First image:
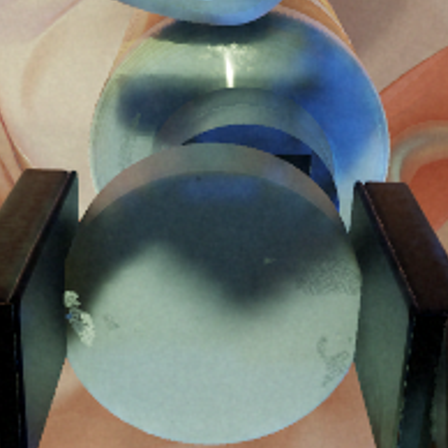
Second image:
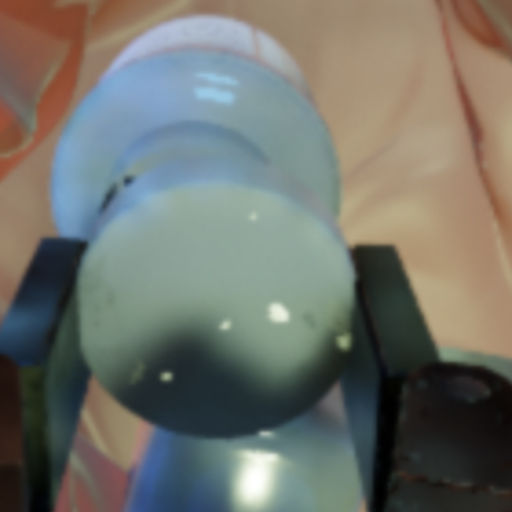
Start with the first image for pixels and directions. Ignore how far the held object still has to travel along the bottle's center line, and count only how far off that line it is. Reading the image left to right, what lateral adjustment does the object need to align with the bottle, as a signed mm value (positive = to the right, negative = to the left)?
+4.8 mm

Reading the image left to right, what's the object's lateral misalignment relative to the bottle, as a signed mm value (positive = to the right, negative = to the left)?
-4.8 mm

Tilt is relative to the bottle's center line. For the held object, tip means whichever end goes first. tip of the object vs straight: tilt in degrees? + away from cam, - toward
+3°

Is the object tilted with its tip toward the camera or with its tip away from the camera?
It's tilted 3° with its tip away from the camera.
